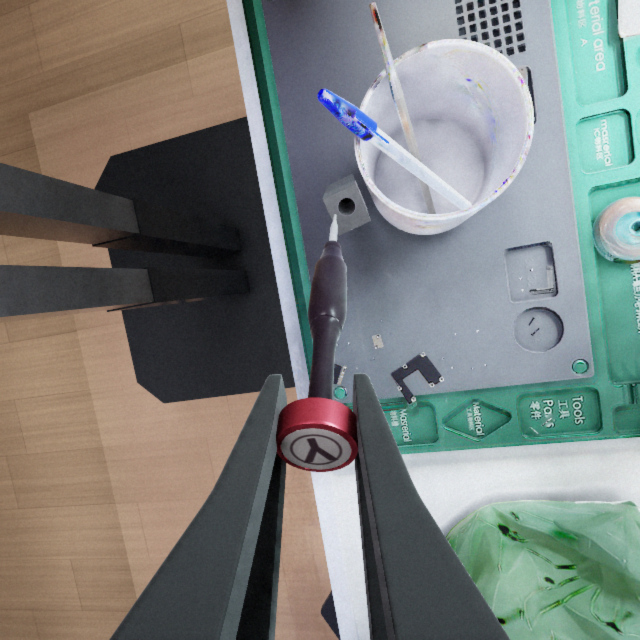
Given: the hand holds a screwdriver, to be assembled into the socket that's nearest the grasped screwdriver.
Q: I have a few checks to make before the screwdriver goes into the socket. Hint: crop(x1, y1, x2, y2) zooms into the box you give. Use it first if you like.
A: crop(270, 190, 370, 290)
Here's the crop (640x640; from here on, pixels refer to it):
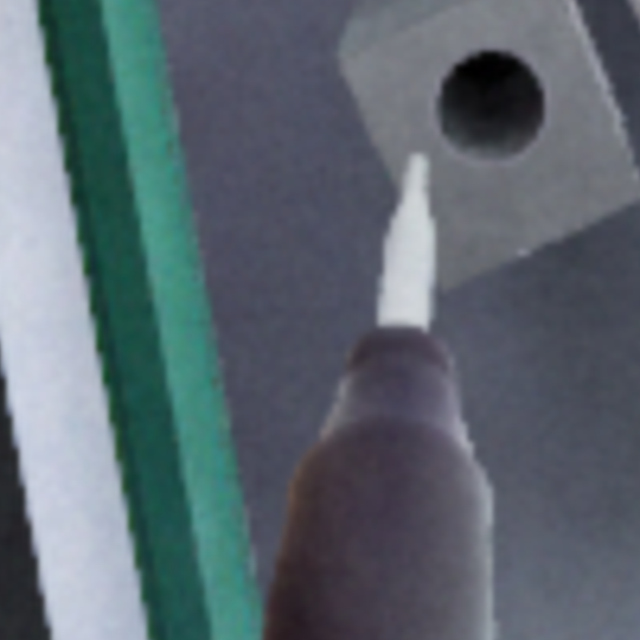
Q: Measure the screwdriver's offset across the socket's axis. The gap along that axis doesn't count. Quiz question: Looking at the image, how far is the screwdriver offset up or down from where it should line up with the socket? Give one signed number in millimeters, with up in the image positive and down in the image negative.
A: -2.6 mm
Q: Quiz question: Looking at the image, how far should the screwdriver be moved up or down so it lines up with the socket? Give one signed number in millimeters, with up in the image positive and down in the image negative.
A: +2.6 mm
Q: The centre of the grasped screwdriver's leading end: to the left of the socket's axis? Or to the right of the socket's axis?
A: left
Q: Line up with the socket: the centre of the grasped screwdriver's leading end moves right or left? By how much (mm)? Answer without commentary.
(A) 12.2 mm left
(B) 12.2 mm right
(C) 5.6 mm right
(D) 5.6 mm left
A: C
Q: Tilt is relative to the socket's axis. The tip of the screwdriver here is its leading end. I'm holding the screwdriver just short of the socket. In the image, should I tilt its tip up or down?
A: Down
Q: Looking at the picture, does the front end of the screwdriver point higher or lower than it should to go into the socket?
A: higher
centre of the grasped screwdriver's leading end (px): (417, 156)
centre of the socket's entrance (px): (491, 107)
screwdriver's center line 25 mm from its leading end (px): (405, 302)
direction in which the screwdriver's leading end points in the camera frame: [0.06, -0.61, 0.79]
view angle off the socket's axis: 9°
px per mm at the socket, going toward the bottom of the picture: 13.2
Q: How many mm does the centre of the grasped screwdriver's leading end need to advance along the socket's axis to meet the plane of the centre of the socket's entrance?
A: Can't tell exactly from nearly end-on: probably 2 to 23 mm. A side view would settle it.
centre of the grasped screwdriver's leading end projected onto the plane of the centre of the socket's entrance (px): (418, 140)
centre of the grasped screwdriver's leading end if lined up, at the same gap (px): (492, 122)
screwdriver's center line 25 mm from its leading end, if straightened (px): (412, 223)
